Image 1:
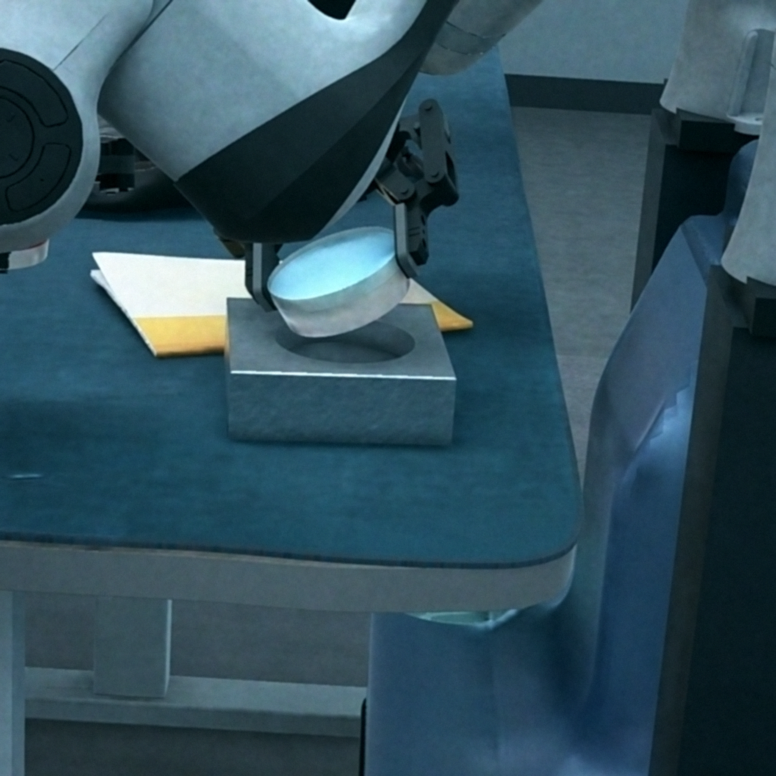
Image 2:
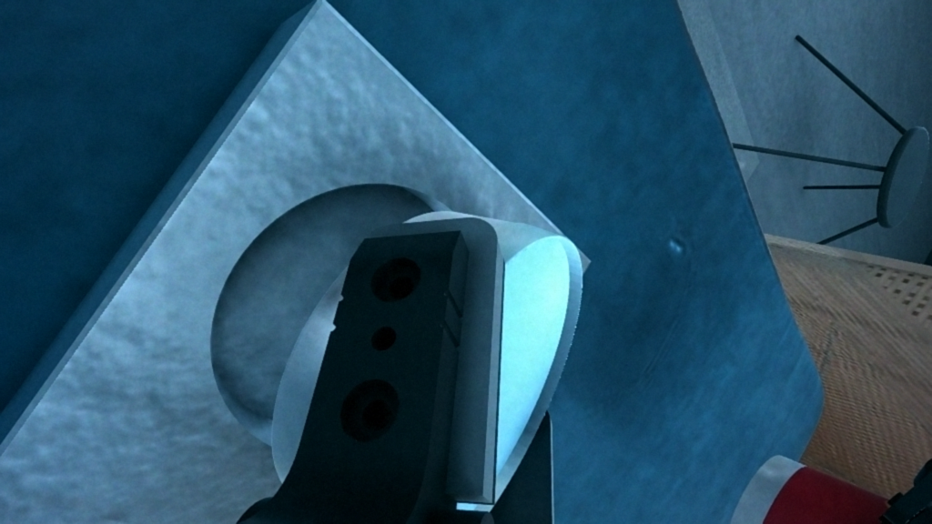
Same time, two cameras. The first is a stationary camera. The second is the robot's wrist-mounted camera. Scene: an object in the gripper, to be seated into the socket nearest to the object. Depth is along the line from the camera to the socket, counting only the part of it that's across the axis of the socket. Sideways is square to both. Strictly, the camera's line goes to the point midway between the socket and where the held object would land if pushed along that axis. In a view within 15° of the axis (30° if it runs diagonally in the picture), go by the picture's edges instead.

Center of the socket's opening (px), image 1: [344, 339]
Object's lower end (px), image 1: [349, 303]
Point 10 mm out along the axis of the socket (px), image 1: [345, 322]
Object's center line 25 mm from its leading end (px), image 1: [334, 264]
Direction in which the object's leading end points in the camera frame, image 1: [0.33, 0.83, 0.45]
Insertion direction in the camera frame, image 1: [-0.06, 0.94, 0.35]
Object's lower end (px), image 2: [405, 356]
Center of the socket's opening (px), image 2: [373, 327]
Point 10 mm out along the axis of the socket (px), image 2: [388, 341]
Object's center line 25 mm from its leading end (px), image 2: [492, 407]
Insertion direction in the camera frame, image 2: [-0.55, -0.25, 0.80]
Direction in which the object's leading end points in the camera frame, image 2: [-0.81, -0.34, 0.48]
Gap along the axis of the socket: 21.7 mm
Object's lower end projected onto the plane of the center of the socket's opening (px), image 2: [370, 323]
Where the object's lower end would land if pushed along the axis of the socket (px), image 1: [347, 339]
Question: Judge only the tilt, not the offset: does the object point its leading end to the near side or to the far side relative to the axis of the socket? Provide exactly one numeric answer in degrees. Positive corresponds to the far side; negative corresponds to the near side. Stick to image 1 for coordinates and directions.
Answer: 8
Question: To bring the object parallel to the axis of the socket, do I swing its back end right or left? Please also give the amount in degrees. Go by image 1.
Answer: Right, 23°
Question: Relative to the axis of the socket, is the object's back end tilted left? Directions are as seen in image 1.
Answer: Yes
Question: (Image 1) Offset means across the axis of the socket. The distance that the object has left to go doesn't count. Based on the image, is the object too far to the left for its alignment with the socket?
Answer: No
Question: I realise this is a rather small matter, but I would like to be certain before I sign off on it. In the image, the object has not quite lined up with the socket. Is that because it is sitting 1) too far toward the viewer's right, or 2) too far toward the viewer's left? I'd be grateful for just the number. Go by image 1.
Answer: 1
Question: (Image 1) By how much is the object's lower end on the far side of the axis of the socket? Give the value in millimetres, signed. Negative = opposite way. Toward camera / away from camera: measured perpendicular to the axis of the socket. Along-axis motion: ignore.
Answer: -0.5
